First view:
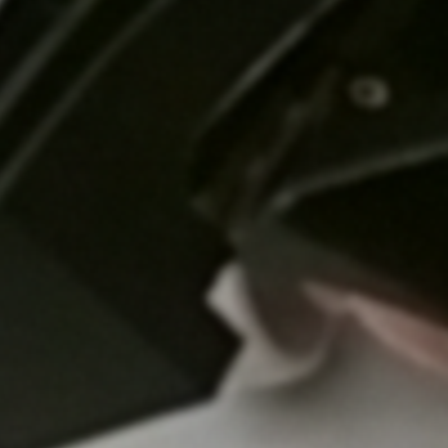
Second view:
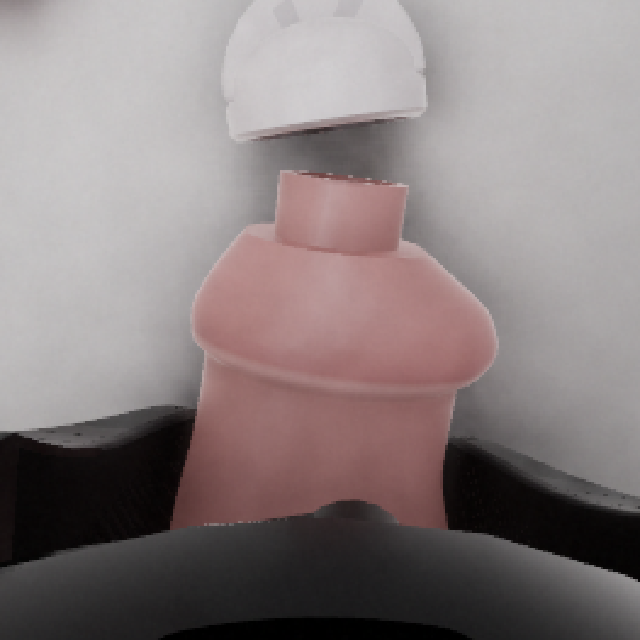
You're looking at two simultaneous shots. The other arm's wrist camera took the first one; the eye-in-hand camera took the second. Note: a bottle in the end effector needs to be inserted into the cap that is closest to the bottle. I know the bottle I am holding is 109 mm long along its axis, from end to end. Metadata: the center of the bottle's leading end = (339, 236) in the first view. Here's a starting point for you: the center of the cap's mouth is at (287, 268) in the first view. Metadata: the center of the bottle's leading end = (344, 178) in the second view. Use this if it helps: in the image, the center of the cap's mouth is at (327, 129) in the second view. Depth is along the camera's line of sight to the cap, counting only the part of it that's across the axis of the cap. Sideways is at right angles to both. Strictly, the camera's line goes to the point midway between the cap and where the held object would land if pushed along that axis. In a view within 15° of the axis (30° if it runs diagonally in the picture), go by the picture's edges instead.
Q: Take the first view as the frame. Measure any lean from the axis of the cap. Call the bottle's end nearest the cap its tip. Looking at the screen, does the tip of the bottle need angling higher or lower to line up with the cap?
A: Lower
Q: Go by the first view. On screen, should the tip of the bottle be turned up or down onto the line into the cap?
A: down
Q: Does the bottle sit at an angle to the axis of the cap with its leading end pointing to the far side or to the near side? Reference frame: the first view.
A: Far side
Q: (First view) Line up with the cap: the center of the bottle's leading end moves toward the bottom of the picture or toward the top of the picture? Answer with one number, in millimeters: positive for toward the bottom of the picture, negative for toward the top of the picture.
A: 2.2
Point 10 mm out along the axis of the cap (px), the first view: (363, 247)
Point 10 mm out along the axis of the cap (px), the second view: (335, 197)
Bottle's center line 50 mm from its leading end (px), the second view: (304, 472)
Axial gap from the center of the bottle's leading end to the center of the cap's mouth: 7.2 mm
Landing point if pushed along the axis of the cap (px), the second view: (338, 127)
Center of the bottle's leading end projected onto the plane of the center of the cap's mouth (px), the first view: (284, 252)
